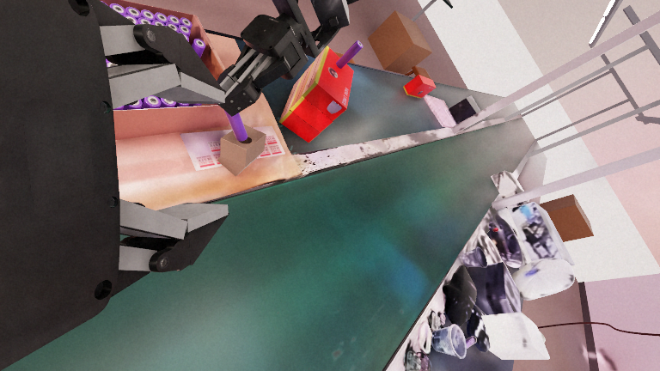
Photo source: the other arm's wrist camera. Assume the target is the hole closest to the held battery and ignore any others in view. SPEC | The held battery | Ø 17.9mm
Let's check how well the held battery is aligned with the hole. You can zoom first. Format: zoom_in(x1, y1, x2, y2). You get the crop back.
zoom_in(180, 70, 280, 170)
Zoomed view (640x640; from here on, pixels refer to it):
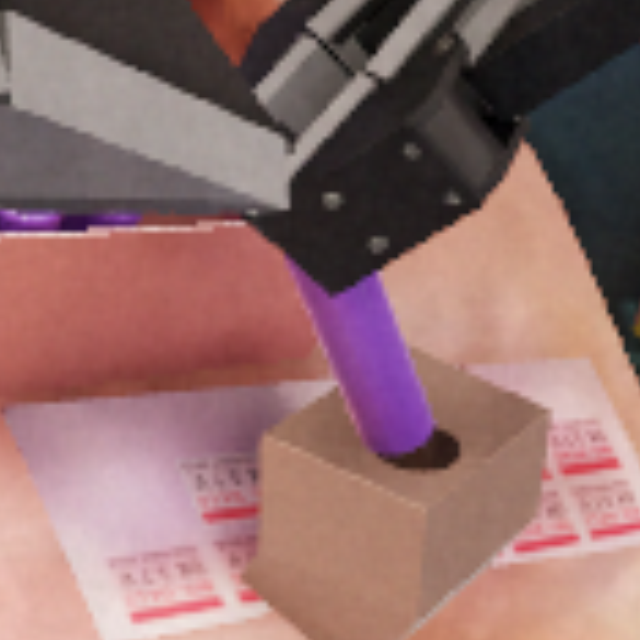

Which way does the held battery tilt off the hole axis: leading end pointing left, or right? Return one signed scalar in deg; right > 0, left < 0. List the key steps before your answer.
Leading end at (399, 433)
30 mm back along its center line: (358, 331)
If it were straight, that would be at (406, 325)
The difference has a component of 47.5 px left
At about 4.54 px/mm, that's 47.5 / 4.54 = 10.5 mm
Its rear end leans asin(10.5 / 30) = 20° that way, so its leading end points right
So: 20

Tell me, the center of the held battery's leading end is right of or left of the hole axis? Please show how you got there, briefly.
Leading end at (399, 433), hole at (416, 446)
Gap along the axis ≈ 5.4 mm
Pushed straight in, it lands at (397, 451)
Its miss has a component of 17.8 px left
Scale that way ≈ 4.22 px/mm
Offset = 17.8 / 4.22 = 4.2 mm
So: left

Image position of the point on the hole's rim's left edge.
(369, 440)

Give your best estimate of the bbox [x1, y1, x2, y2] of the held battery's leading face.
[362, 410, 435, 457]

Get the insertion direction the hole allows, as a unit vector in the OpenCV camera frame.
[-0.27, 0.72, 0.64]

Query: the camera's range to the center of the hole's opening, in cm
45.1 cm

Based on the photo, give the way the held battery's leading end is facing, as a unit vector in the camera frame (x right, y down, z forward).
[0.07, 0.65, 0.76]
